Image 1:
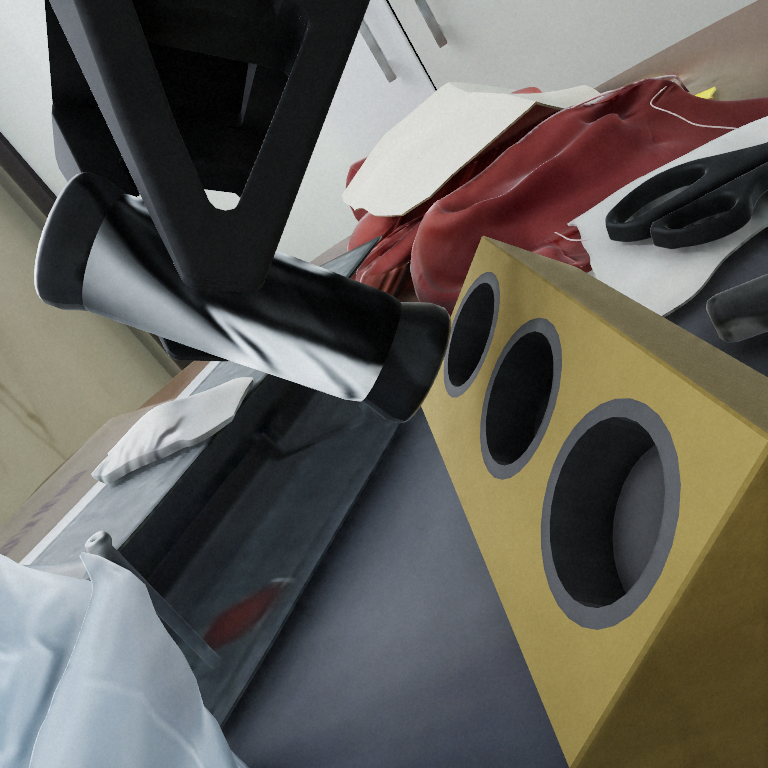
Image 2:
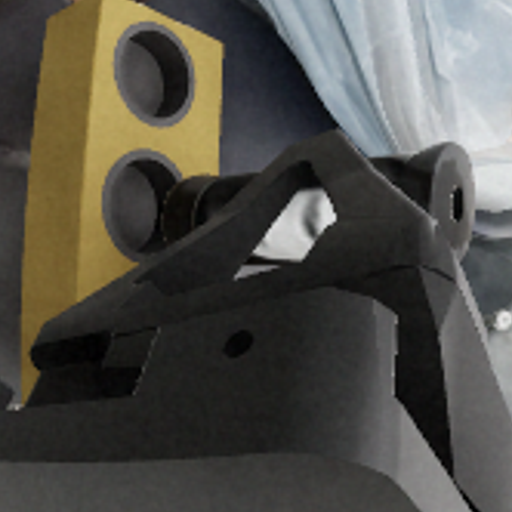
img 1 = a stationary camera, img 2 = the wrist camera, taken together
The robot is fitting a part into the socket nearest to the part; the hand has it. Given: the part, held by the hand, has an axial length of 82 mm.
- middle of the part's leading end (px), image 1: (425, 366)
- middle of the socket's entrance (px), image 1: (516, 397)
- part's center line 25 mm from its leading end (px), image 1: (325, 330)
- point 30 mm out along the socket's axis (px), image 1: (396, 364)
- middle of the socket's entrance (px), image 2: (148, 205)
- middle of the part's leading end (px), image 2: (196, 222)
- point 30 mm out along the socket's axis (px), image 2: (217, 198)
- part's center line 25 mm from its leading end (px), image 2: (258, 218)
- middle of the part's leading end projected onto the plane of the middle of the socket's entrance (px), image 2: (149, 225)
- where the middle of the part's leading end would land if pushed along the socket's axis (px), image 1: (507, 389)
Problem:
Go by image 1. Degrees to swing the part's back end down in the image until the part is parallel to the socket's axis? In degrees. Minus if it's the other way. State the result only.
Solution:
+4
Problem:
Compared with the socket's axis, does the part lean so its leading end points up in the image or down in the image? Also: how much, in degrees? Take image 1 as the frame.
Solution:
4 deg down
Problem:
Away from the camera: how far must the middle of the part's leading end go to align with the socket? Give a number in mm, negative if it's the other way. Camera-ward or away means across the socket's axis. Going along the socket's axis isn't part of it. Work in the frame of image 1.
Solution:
-6.3
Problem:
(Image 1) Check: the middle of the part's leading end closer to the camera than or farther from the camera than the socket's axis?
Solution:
farther
